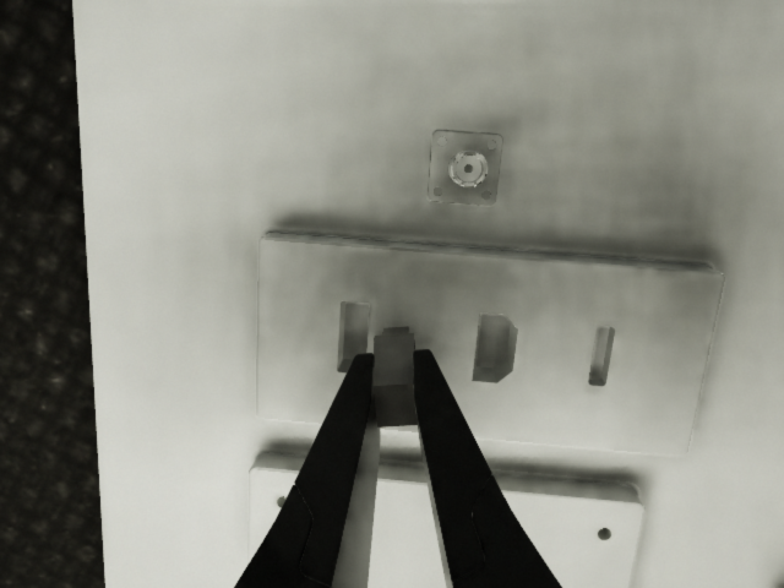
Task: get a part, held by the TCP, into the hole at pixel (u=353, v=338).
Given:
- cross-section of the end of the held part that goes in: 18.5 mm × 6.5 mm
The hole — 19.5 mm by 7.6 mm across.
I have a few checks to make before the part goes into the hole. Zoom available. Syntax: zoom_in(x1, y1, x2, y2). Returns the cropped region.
zoom_in(280, 230, 510, 460)
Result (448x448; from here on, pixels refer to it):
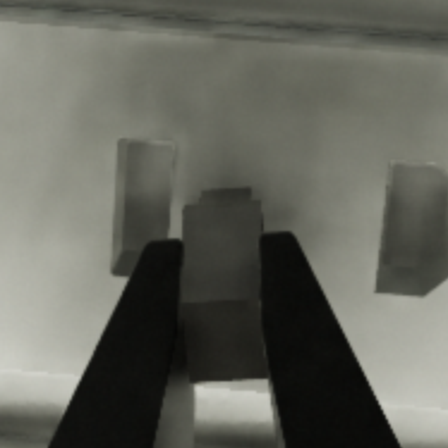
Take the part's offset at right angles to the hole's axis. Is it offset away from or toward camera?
Away
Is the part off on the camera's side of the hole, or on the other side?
the other side
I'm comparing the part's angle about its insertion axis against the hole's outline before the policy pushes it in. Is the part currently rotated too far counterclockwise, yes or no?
Yes.
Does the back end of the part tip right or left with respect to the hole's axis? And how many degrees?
Right, 1 deg
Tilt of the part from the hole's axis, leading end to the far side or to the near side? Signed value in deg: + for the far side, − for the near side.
-1
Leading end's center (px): (231, 254)
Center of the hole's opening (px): (142, 209)
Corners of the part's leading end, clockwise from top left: (201, 190), (250, 186), (261, 316), (213, 319)
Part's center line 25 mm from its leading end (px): (225, 338)
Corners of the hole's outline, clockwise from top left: (118, 137), (175, 142), (166, 280), (110, 275)
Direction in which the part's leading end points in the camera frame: [0.04, -0.26, 0.97]
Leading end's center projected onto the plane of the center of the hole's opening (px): (232, 249)
